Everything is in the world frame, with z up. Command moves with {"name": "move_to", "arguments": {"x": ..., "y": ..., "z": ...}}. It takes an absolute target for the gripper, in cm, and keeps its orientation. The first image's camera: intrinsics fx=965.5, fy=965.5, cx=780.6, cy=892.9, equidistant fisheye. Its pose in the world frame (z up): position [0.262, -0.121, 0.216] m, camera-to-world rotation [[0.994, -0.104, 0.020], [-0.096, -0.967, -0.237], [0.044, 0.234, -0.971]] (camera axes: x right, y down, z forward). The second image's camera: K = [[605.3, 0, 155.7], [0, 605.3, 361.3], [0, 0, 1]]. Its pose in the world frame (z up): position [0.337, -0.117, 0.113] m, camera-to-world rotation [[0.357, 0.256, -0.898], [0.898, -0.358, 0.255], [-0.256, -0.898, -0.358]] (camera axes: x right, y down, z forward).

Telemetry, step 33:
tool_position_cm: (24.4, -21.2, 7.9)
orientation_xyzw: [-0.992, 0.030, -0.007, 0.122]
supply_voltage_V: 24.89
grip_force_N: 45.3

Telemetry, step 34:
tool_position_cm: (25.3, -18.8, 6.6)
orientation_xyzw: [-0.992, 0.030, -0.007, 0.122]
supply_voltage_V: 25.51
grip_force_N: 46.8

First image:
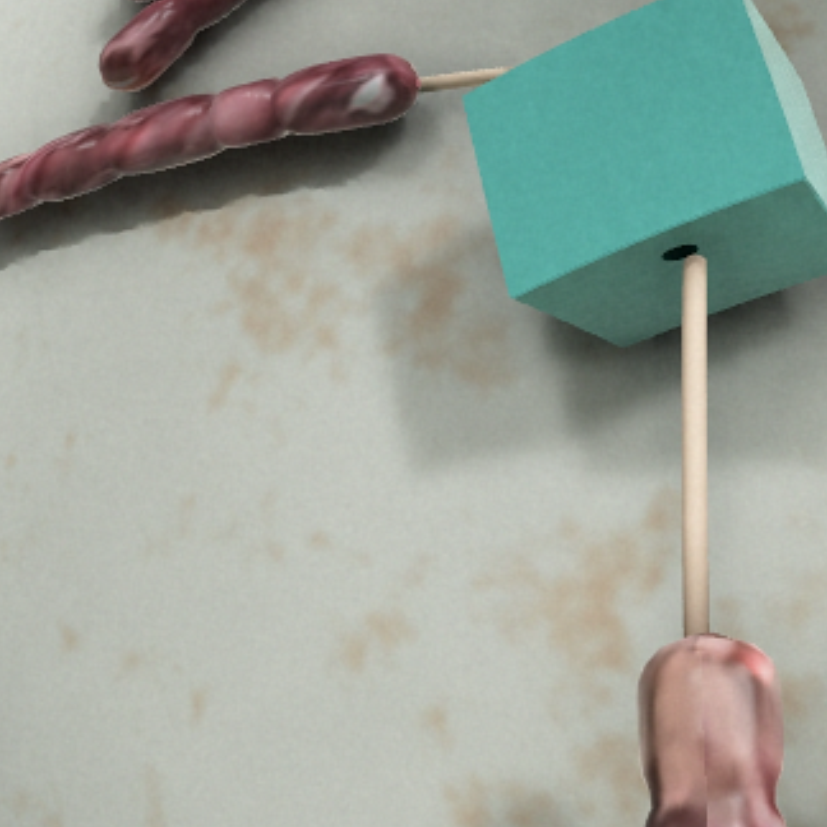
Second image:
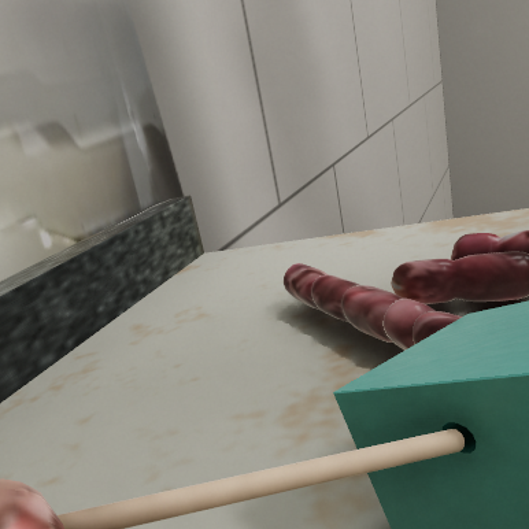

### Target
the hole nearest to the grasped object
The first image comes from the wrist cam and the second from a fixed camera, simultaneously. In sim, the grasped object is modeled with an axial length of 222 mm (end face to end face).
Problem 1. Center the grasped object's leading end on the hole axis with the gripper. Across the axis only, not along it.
{"name": "move_to", "arguments": {"x": 25.1, "y": -18.8, "z": 6.4}}

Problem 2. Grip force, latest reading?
46.8 N

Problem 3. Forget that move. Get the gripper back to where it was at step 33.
{"name": "move_to", "arguments": {"x": 24.4, "y": -21.2, "z": 7.9}}
